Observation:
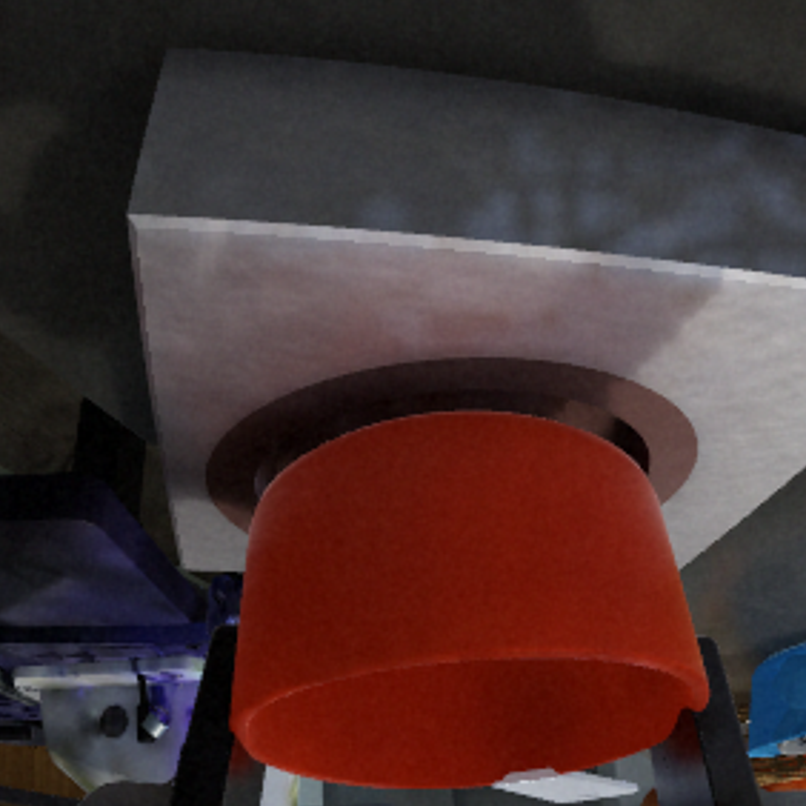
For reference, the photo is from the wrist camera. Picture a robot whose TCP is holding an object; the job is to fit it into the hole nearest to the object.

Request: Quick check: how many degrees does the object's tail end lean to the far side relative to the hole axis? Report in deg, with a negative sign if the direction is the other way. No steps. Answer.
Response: -8
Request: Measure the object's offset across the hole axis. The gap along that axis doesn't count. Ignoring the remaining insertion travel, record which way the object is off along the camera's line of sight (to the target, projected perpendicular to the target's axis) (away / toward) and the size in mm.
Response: Toward, 7.8 mm
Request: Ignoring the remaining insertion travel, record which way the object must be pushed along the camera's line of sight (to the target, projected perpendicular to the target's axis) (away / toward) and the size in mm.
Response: Away, 7.8 mm
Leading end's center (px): (454, 517)
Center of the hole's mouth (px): (453, 489)
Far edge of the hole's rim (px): (458, 555)
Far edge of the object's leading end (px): (460, 595)
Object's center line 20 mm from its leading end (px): (464, 643)
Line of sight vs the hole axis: 66°
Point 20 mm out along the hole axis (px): (463, 611)
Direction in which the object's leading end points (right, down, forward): [-0.10, -0.79, 0.60]
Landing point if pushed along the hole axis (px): (450, 468)
